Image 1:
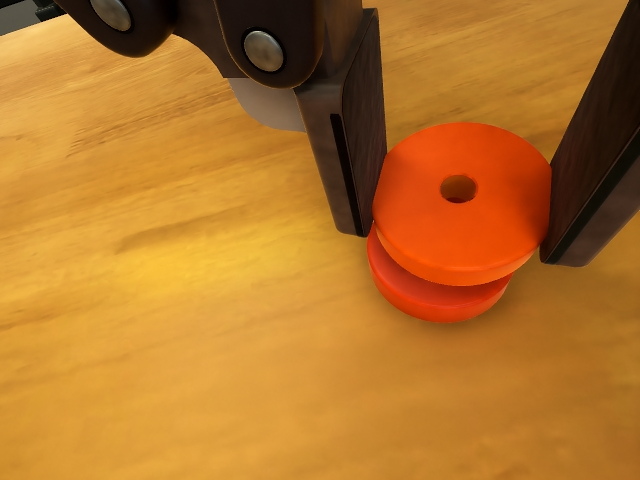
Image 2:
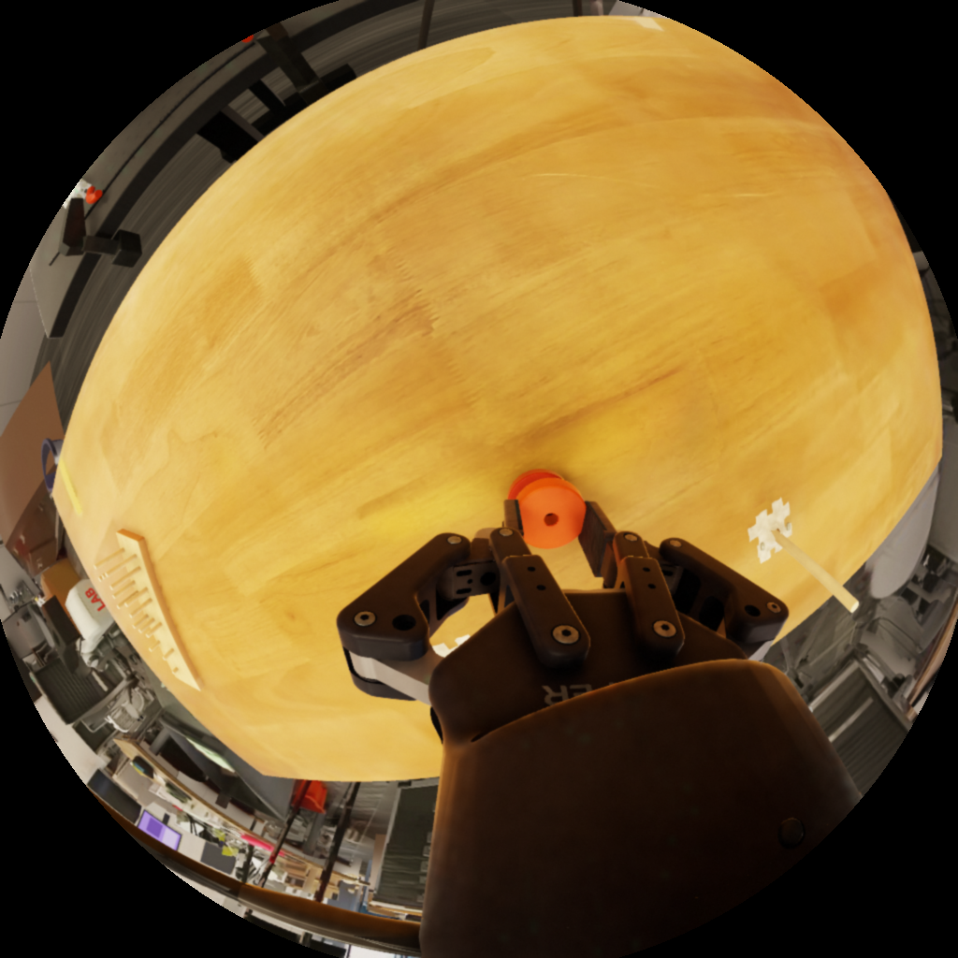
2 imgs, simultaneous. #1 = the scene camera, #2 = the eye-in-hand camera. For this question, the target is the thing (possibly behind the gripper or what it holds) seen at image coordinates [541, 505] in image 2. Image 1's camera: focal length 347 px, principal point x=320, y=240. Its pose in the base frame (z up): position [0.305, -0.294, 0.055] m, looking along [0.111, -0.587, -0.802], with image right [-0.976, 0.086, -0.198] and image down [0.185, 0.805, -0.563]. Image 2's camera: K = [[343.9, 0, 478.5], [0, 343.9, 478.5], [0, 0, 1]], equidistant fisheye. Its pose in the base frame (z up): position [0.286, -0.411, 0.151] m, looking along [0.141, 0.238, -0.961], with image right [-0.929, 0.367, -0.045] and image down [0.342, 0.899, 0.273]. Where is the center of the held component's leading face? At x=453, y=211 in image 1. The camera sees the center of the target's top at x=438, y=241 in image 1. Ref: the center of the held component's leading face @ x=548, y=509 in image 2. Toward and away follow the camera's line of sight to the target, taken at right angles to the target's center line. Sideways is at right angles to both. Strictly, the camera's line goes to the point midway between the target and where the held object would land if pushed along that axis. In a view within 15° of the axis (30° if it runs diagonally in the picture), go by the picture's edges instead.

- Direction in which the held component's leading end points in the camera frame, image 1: [0.24, 0.43, 0.87]
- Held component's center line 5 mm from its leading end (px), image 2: x=549, y=514
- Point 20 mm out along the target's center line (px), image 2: x=546, y=519
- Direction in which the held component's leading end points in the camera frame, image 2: [0.05, -0.42, 0.91]
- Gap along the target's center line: 10.4 mm
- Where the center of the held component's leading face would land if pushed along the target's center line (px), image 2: x=545, y=502
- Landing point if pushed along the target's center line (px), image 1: x=449, y=237
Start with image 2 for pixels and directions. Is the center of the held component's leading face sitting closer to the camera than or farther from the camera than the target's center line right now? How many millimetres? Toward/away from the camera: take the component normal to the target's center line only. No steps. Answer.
Closer, 0.6 mm
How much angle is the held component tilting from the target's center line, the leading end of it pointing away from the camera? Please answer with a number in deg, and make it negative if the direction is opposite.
-8
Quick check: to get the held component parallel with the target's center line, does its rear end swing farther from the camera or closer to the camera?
Closer
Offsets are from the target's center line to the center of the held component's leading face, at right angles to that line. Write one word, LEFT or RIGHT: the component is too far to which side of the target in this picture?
RIGHT
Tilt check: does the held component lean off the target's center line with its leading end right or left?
Right
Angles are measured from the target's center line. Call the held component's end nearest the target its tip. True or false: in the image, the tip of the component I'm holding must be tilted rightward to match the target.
False
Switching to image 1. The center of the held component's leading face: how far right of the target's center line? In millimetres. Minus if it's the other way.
+2.4
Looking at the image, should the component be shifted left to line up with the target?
Yes
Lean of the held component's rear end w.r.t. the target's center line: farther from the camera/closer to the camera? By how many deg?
Closer, 9 deg
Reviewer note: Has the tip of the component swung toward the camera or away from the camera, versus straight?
The tip has swung 9° away from the camera.
